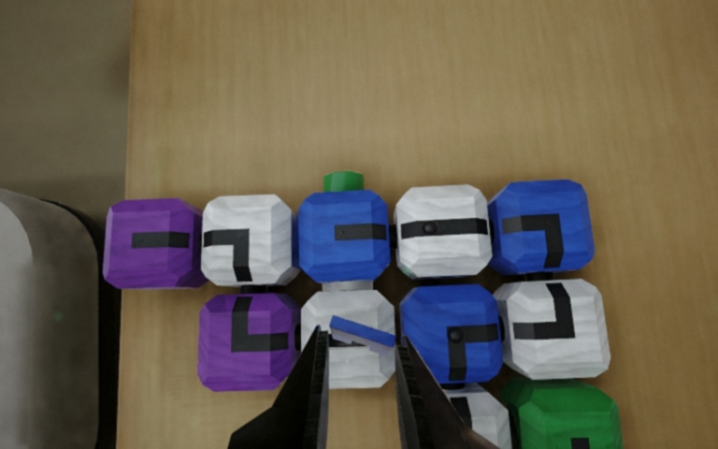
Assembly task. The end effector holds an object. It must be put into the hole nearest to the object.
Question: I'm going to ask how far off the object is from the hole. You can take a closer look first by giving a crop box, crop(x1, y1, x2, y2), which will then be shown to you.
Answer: crop(280, 270, 410, 400)
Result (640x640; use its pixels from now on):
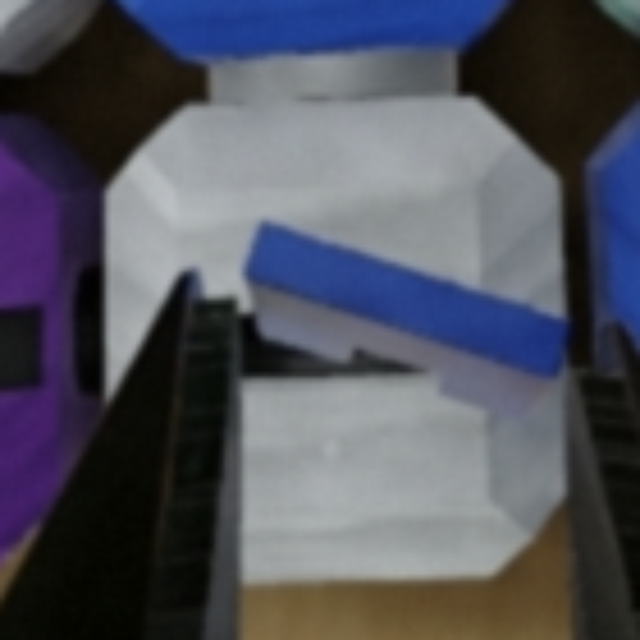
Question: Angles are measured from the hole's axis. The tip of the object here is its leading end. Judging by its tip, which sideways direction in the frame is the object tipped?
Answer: Left
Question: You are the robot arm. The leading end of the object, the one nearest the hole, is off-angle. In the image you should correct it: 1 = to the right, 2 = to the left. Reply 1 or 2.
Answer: 1
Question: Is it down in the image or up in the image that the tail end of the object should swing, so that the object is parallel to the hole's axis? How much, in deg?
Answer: 13° down
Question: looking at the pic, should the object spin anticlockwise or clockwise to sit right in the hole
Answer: anticlockwise
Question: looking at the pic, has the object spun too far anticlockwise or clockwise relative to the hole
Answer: clockwise
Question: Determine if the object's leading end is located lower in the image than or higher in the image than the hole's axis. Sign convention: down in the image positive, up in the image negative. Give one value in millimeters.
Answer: +0.5
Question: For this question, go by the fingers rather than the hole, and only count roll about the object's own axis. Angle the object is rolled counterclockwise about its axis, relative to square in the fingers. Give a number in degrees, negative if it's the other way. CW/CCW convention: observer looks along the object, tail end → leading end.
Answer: -18
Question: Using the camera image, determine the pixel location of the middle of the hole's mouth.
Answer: (329,344)
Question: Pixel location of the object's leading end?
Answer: (398,360)
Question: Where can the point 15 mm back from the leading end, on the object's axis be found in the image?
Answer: (403,321)
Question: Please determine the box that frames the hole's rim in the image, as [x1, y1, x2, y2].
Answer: [191, 308, 467, 380]
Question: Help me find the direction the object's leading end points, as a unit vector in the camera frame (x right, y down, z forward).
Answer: [-0.01, 0.40, 0.92]
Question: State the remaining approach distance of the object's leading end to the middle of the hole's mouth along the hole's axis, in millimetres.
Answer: Unclear from nearly end-on: roughly 0 to 12 mm. A side view would help.
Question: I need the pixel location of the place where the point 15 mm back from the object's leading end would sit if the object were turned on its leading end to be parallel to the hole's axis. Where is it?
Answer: (390,392)
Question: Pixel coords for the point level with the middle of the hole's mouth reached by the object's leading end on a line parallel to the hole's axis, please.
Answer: (399,353)
